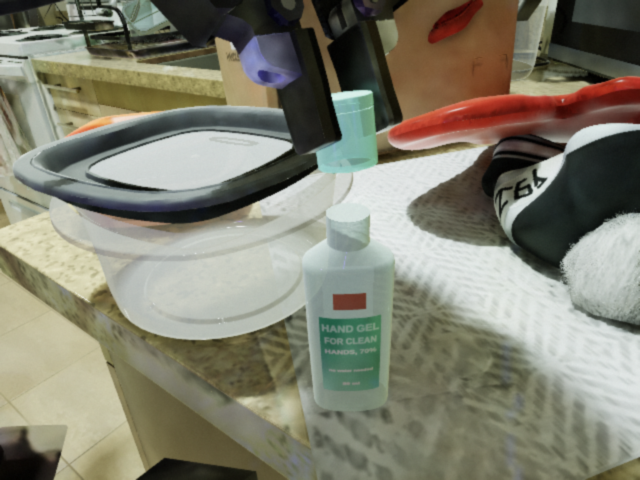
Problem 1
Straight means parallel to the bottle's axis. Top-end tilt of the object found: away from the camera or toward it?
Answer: The top end is tilted 6° away from the camera.
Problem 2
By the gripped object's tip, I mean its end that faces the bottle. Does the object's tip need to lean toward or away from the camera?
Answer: It needs to lean away from the camera.
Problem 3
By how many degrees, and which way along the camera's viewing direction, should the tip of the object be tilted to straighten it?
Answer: 6° away from the camera
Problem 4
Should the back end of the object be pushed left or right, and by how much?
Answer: Right, 5°
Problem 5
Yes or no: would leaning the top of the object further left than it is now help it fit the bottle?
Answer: no
